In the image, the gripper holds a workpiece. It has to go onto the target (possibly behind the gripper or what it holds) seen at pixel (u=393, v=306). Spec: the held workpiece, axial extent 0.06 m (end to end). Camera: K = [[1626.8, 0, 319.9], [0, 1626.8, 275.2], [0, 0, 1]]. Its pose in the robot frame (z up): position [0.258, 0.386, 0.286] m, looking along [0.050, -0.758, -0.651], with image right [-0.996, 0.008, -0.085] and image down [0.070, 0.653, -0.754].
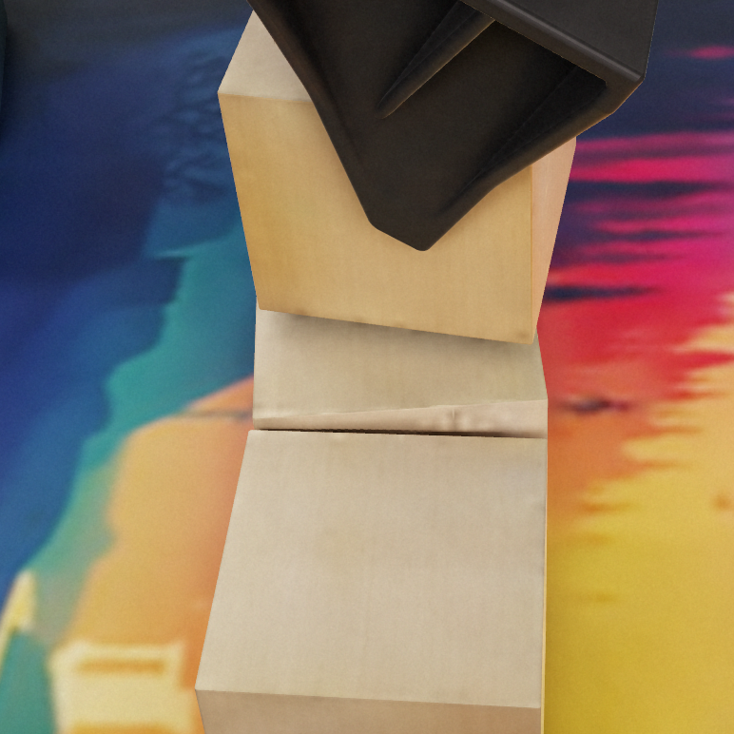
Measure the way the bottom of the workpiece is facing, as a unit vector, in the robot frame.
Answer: [-0.02, -0.12, -0.99]
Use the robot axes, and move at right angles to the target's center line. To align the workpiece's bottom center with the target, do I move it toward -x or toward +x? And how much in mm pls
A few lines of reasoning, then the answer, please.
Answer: Move to the right ≈ -7.3 mm, along [-1.00, 0.01, 0.00]
Move away from the viewer ≈ -17.1 mm, along [-0.01, -1.00, 0.00]
x: -7.3 × -1.0 + -17.1 × -0.01 = 7.5 mm
Answer: 7.5 mm +x
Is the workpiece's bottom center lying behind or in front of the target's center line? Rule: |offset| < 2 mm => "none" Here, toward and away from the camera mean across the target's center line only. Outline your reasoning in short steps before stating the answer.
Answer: Bottom at [422, 225], target at [393, 306]
Gap along the axis ≈ 7.3 mm
Pushed straight on, it lands at [424, 251]
Its miss has a component of 52.9 px away from the viewer
Scale that way ≈ 3.1 px/mm
Offset = 52.9 / 3.1 = 17.1 mm
Answer: Behind
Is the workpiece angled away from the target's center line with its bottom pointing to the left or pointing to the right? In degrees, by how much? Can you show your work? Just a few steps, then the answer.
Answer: Bottom at [422, 225]
10 mm back along its center line: [420, 191]
If it were straight, that would be at [420, 187]
The difference has a component of 0.7 px to the left
At about 4.81 px/mm, that's 0.7 / 4.81 = 0.1 mm
Its back end leans asin(0.1 / 10) = 1° that way, so its bottom points to the right
Answer: 1° right
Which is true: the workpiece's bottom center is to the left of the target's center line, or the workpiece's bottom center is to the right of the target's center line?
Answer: Right
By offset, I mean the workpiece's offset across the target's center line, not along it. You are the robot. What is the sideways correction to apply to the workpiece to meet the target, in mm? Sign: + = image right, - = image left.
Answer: -7.3 mm
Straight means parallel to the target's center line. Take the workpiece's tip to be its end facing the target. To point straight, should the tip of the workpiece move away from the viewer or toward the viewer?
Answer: toward
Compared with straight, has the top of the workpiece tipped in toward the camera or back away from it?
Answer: It has tipped 7 degrees in toward the camera.
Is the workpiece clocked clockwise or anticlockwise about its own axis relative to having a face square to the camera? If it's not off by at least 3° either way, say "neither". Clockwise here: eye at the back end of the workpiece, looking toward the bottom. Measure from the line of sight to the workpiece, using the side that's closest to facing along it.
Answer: Clockwise
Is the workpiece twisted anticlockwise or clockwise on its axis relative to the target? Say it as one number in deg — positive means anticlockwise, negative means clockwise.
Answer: -16
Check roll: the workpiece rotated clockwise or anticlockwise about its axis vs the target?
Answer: Clockwise
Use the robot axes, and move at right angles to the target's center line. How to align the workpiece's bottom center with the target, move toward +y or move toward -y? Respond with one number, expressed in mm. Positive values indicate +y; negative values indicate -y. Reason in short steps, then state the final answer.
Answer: Move to the right ≈ -7.3 mm, along [-1.00, 0.01, 0.00]
Move away from the viewer ≈ -17.1 mm, along [-0.01, -1.00, 0.00]
y: -7.3 × 0.01 + -17.1 × -1.0 = 17.0 mm
Answer: +17.0
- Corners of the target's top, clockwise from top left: [257, 225], [518, 206], [549, 399], [250, 419]
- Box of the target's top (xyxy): [250, 206, 549, 419]
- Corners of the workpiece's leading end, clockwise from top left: [327, 120], [576, 145], [532, 346], [258, 310]
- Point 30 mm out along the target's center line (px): [384, 192]
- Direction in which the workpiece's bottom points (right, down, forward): [0.10, 0.67, 0.73]
